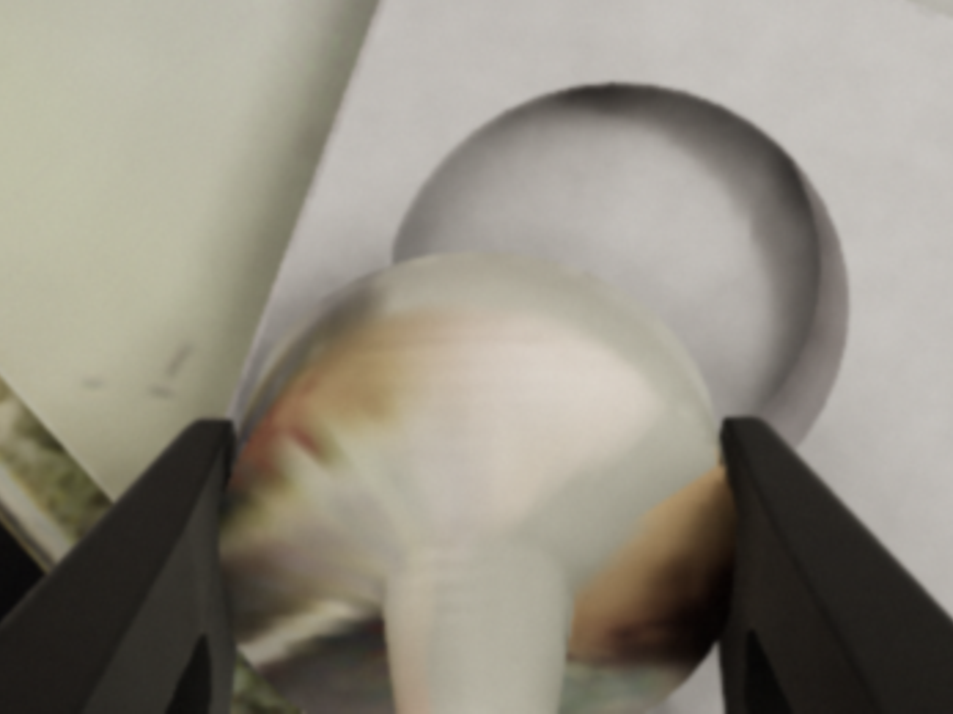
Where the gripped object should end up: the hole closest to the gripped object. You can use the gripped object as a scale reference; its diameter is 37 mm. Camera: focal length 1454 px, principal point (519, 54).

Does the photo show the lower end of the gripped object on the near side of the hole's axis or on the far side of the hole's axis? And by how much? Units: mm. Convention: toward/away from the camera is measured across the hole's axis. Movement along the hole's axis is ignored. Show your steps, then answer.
Leading end at (479, 451), hole at (616, 313)
Gap along the axis ≈ 6.8 mm
Pushed straight in, it lands at (480, 417)
Its miss has a component of 89.9 px to the far side
Scale that way ≈ 11.61 px/mm
Offset = 89.9 / 11.61 = 7.7 mm
Answer: 7.7 mm to the far side
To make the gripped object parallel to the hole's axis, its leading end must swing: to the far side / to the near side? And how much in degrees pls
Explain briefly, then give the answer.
Leading end at (479, 451)
20 mm back along its center line: (477, 647)
If it were straight, that would be at (475, 580)
The difference has a component of 71.9 px to the far side
At about 14.33 px/mm, that's 71.9 / 14.33 = 5.0 mm
Its back end leans asin(5.0 / 20) = 14° that way, so its leading end points to the near side
Answer: 14° to the far side
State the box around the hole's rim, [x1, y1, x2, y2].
[383, 83, 848, 532]
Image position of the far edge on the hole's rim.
(636, 532)
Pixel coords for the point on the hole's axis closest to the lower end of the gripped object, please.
(623, 342)
